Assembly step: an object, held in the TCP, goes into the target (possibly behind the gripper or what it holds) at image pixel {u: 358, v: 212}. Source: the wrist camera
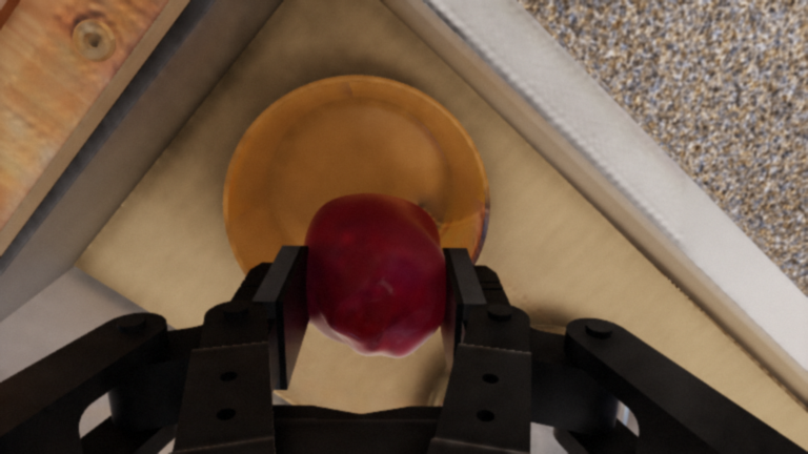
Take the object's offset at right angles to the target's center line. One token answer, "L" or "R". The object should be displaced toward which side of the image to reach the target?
L
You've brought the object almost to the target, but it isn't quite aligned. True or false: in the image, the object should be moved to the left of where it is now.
True
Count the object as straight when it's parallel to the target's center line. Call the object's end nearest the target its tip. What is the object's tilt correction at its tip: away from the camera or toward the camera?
The tip needs 5° away from the camera.
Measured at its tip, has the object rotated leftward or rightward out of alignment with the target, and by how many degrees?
Leftward, 5°
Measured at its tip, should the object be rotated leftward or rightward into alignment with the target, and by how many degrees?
Rightward, 5°
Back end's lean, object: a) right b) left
a
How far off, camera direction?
11.1 mm too far from the camera.
